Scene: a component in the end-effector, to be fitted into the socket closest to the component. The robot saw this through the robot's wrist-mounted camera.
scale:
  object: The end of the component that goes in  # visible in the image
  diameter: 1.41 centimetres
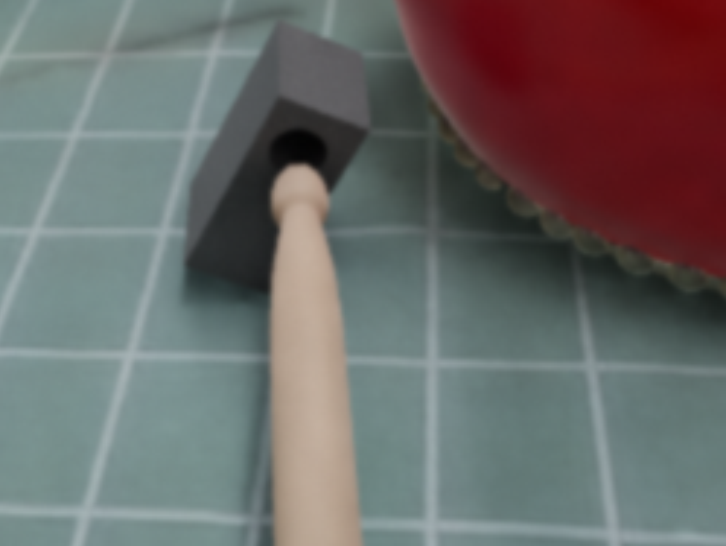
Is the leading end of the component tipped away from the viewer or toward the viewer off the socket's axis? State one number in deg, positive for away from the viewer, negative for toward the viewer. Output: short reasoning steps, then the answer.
If it were straight, the component would be seen about 38° from end-on
It's seen about 37° from end-on
Its back end leans 38 - 37 = 1° toward the viewer, so its leading end points away from the viewer
Answer: 1
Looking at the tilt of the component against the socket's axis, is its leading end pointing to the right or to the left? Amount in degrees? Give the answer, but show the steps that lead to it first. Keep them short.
Leading end at [298, 173]
50 mm back along its center line: [305, 310]
If it were straight, that would be at [302, 315]
The difference has a component of 3.3 px to the right
At about 4.57 px/mm, that's 3.3 / 4.57 = 0.7 mm
Its back end leans asin(0.7 / 50) = 1° that way, so its leading end points to the left
Answer: 1 deg left
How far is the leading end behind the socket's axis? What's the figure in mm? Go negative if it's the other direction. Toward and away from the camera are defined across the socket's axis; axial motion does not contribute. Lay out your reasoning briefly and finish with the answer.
Leading end at [298, 173], socket at [297, 153]
Gap along the axis ≈ 2.2 mm
Pushed straight in, it lands at [298, 168]
Its miss has a component of 15.3 px away from the viewer
Scale that way ≈ 3.13 px/mm
Offset = 15.3 / 3.13 = 4.9 mm
Answer: 4.9
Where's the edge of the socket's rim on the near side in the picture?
[297, 129]
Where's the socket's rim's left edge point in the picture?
[268, 154]
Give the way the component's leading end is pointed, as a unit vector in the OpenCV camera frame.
[-0.03, -0.55, 0.83]
